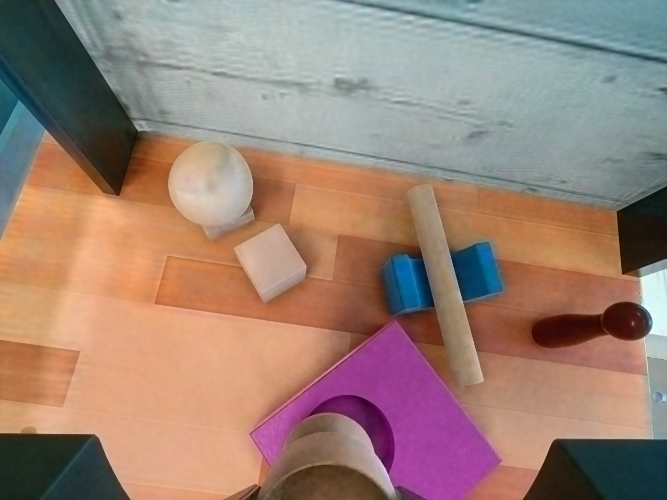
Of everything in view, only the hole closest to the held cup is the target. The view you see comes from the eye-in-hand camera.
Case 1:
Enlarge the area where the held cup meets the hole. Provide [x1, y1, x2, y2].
[180, 250, 430, 500]
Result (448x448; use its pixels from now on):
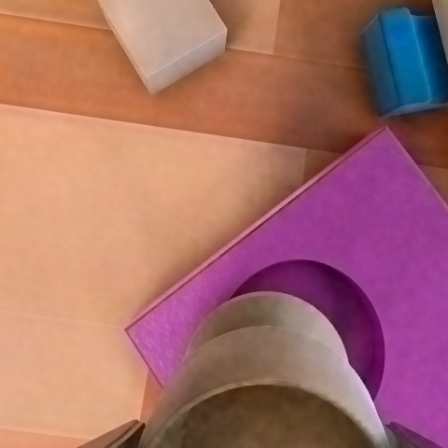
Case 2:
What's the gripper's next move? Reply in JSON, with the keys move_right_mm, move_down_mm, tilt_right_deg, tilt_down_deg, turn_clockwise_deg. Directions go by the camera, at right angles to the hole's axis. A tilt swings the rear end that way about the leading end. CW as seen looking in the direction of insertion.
{"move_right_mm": 10.4, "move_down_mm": -2.7, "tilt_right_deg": 5, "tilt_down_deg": -12, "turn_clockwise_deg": 0}
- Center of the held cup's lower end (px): [265, 374]
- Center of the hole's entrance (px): [299, 351]
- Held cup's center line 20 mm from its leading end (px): [265, 414]
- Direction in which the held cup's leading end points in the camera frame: [-0.01, 0.08, 1.00]
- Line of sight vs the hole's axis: 11.7 deg
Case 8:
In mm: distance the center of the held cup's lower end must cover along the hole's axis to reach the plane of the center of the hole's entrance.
Can't tell exactly from nearly end-on: probably 0 to 17 mm. A side view would settle it.
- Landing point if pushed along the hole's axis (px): [261, 363]
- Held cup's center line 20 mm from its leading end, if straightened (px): [273, 393]
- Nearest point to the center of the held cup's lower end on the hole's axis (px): [306, 361]
